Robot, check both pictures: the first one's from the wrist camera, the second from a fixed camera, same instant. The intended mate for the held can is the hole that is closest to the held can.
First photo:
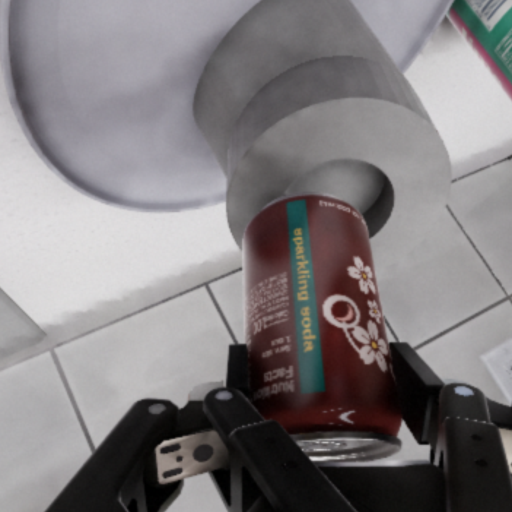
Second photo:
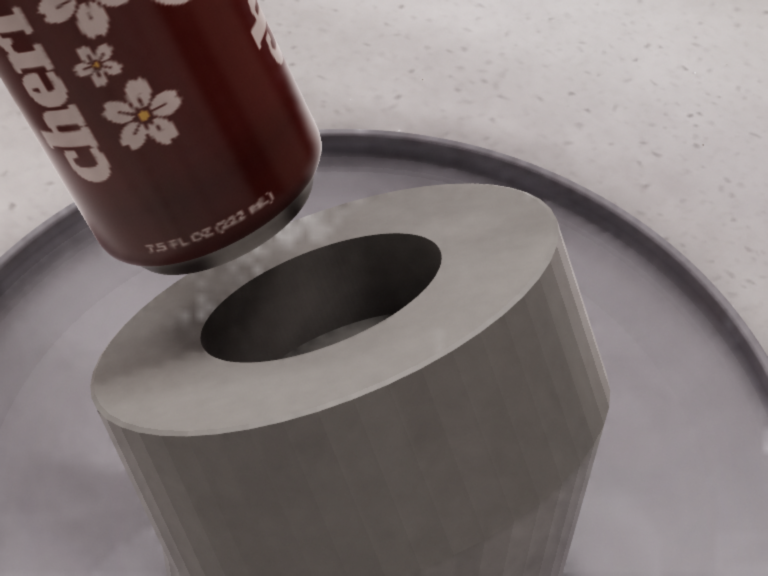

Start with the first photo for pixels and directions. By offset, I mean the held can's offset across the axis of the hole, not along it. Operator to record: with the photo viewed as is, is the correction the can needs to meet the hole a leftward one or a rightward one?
Rightward
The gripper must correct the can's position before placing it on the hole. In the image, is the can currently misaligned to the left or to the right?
To the left
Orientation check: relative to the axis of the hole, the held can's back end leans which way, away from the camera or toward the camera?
Away
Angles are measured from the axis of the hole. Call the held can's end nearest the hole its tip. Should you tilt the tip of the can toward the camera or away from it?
away
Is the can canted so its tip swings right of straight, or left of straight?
Right
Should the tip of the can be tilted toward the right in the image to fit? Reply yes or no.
no
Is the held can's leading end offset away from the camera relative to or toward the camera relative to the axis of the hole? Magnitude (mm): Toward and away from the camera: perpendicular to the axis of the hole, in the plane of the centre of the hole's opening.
Toward, 13.1 mm
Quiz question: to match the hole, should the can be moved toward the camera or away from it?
Away from it
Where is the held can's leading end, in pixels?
x=302, y=225
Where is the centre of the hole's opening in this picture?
x=335, y=210
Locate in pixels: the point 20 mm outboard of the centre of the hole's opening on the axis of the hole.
x=341, y=236
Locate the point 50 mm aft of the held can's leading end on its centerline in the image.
x=311, y=319
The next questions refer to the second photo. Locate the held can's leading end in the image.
x=224, y=214
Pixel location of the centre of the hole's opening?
x=320, y=294
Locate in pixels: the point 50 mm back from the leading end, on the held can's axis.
x=127, y=34
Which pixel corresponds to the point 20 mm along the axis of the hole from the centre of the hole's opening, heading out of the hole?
x=289, y=218
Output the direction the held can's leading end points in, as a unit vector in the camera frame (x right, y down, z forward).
[0.37, 0.76, 0.53]
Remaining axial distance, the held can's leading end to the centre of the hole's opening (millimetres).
21.3 mm
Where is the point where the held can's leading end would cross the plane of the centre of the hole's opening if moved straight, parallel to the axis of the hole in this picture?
x=256, y=292
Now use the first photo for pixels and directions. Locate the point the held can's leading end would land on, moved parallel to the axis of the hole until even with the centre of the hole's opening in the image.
x=299, y=197
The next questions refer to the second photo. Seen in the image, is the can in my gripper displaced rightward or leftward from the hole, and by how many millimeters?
Leftward, 13.6 mm
